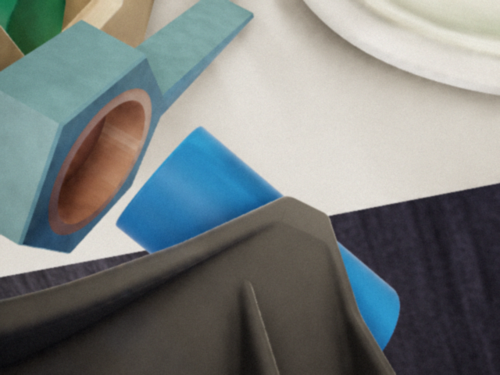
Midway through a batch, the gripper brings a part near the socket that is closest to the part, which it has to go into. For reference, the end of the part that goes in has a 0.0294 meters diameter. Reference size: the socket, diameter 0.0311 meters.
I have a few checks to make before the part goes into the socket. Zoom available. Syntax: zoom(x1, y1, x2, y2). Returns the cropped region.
zoom(10, 0, 250, 240)
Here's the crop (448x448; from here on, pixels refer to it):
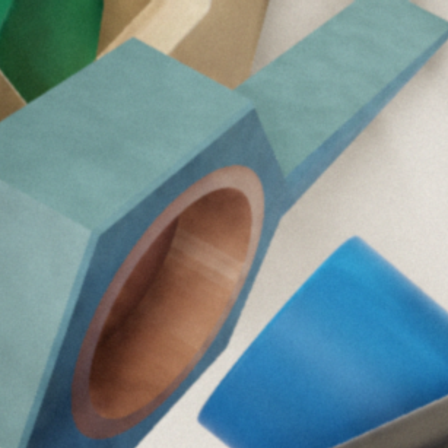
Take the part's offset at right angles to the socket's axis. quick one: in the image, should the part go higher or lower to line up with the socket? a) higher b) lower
b
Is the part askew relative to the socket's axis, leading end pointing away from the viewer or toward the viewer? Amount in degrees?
toward, 11.7°
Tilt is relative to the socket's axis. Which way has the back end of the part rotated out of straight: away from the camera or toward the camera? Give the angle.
Away from the camera, 11.7°
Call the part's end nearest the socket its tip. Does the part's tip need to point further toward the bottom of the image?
Yes
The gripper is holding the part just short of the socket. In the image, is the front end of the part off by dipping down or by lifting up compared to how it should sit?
up
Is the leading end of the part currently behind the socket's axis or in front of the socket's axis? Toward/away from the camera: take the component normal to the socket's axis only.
behind
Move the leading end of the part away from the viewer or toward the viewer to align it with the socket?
toward
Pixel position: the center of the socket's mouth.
[177, 304]
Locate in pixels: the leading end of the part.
[276, 326]
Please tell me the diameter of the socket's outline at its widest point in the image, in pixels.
265 px
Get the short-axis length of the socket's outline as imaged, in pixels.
99 px
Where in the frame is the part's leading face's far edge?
[284, 327]
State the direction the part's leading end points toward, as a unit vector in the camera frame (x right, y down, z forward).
[-0.76, -0.64, -0.09]
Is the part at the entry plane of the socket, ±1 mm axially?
no
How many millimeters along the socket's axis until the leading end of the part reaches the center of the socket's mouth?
11 mm
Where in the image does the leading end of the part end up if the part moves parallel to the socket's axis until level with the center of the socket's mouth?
[199, 282]
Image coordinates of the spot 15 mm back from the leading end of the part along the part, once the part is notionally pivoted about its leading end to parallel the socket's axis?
[383, 386]
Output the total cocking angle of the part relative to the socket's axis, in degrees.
15.4°
